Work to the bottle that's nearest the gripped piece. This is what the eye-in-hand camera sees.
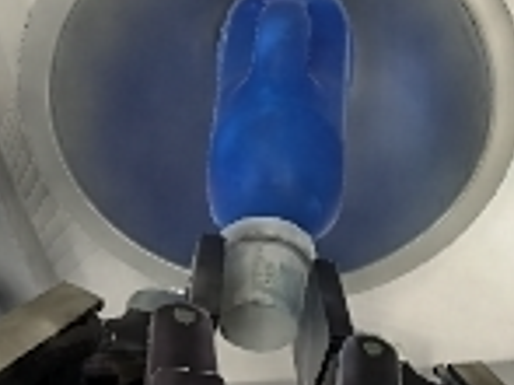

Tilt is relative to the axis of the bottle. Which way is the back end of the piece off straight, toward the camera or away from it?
Away from the camera, by 6.5°.
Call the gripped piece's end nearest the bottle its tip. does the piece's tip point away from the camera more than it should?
no
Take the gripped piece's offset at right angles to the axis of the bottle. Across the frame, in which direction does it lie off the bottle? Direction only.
left
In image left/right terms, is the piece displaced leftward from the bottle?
Yes
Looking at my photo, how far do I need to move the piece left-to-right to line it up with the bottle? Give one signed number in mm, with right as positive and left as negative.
+2 mm
